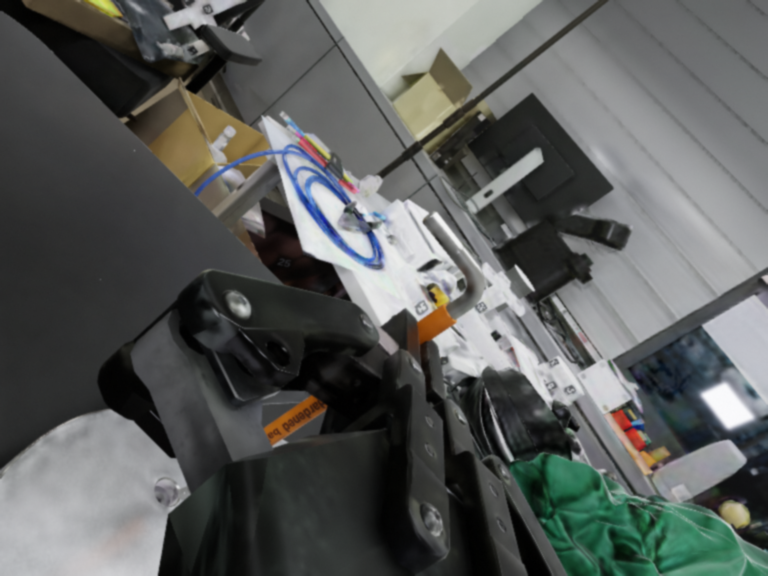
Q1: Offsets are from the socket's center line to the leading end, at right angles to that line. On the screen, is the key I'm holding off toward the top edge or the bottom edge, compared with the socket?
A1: bottom
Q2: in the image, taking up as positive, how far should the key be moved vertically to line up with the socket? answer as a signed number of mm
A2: +4.7 mm
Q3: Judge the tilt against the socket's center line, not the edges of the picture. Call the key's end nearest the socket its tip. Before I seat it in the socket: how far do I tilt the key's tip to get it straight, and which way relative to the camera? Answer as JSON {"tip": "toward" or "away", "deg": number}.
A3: {"tip": "toward", "deg": 2}
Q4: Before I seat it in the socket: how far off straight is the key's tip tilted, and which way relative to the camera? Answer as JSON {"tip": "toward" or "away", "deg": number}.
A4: {"tip": "away", "deg": 2}
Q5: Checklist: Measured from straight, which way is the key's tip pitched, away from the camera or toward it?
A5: The tip is pitched 2° away from the camera.
